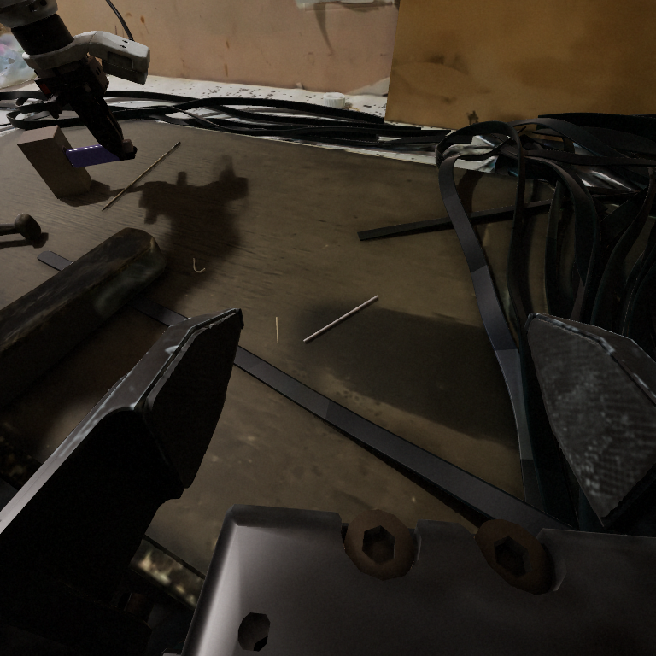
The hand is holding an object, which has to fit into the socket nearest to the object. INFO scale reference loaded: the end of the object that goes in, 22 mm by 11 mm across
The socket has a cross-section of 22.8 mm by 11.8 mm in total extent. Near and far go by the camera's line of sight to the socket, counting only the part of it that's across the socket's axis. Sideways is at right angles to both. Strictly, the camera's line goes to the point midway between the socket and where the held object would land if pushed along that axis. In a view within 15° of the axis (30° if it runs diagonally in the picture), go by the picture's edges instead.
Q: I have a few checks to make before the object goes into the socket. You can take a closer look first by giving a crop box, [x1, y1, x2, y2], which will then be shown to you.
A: [40, 120, 140, 220]
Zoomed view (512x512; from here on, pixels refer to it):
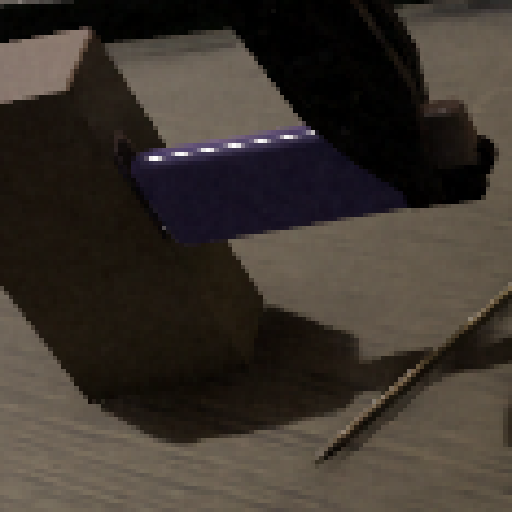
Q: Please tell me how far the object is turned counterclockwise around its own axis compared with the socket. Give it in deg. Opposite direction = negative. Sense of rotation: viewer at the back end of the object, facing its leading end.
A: -2.5
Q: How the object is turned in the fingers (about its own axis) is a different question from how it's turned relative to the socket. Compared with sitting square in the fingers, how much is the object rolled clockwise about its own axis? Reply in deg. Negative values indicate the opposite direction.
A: 3.2
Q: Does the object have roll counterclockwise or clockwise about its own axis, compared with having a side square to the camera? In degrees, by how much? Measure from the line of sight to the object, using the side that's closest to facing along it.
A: 18.4 degrees counterclockwise
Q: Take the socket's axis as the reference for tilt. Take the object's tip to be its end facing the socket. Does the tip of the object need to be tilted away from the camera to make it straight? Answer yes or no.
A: no
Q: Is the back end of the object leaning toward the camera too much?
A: Yes
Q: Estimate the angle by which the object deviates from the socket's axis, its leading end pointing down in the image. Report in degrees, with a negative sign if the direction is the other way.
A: -1.3
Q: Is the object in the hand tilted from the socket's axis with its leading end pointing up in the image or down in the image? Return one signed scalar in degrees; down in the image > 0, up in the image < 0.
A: -1.3
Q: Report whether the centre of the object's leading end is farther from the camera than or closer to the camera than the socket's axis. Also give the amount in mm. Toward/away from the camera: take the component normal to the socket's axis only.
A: Unclear from this view: probably between 15.0 mm closer and 1.0 mm closer. A closer look or another angle would help.
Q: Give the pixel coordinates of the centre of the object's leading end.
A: [153, 201]
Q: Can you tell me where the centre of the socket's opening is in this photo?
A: [148, 187]
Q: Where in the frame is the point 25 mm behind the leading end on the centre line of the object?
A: [255, 184]
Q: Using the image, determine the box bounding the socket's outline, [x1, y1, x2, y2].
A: [117, 138, 177, 234]
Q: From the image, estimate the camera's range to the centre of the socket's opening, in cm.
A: 60.9 cm
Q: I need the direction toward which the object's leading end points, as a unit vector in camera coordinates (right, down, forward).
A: [-0.97, 0.23, -0.10]
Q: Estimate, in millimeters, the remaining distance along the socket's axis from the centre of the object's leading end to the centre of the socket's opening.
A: 1.6 mm
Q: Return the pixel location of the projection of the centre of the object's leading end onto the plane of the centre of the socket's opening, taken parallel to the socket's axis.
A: [147, 203]
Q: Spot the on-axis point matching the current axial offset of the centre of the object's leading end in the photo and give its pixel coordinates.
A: [154, 186]
